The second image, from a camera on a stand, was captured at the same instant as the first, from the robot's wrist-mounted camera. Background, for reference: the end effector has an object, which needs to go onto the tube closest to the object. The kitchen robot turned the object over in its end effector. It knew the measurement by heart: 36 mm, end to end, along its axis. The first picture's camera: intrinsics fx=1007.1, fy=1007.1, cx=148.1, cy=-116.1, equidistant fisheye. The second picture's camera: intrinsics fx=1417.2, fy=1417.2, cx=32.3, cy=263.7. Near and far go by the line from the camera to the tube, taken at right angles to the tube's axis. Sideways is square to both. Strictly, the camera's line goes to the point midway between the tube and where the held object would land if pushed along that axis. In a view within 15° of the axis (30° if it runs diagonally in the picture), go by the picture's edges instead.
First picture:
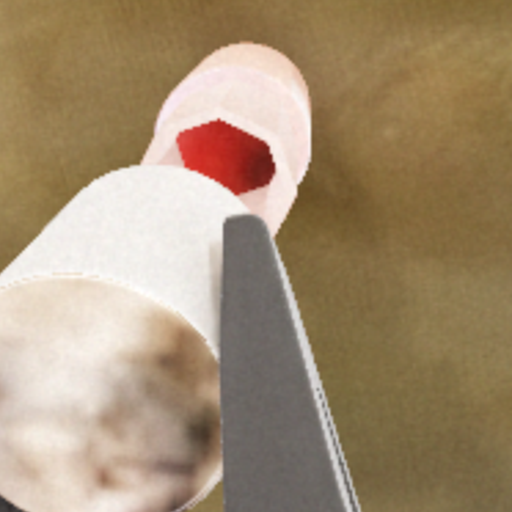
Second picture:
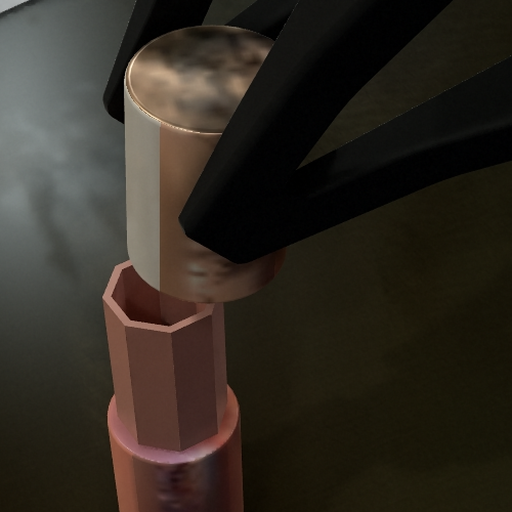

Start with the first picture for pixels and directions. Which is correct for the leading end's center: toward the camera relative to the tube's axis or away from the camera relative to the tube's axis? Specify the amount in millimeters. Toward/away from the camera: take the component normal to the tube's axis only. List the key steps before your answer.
The first picture: leading end at (159, 269), tube at (214, 187)
The second picture: leading end at (206, 247), tube at (162, 289)
Let g be the gap along the axis, d the offset away from the first picture's camera, and s the offset to the right in the first picture
s ≈ -2.0 mm
In the first picture it looks 11.3 mm out along the axis: 0.23 g + 0.97 d + 0.03 s = 11.3
In the second picture it looks 6.2 mm out along the axis: 0.71 g - 0.18 d + 0.68 s = 6.2
Solving: g = 12.8 mm, d = 8.7 mm
Answer: Away, 8.7 mm

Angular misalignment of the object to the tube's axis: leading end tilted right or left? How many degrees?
Right, 1 degree

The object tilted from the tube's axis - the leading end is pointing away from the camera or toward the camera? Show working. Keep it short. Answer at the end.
Leading end at (159, 269)
30 mm back along its center line: (98, 383)
If it were straight, that would be at (112, 367)
The difference has a component of 21.0 px away from the camera
At about 9.94 px/mm, that's 21.0 / 9.94 = 2.1 mm
Its rear end leans asin(2.1 / 30) = 4° that way, so its leading end points toward the camera
Answer: Toward
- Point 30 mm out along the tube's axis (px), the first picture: (188, 252)
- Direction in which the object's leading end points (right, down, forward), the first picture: [0.19, 0.02, 0.98]
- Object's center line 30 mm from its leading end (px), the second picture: (211, 105)
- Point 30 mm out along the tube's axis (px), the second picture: (150, 155)
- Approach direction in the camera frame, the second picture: [0.12, 0.72, 0.68]
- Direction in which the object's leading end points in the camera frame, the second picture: [0.06, 0.70, 0.71]
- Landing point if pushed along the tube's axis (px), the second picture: (209, 302)
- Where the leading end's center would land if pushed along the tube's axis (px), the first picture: (173, 240)

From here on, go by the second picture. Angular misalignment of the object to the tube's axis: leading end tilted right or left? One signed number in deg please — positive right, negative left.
-4

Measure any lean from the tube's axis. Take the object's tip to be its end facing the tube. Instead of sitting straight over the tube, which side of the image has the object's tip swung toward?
Left
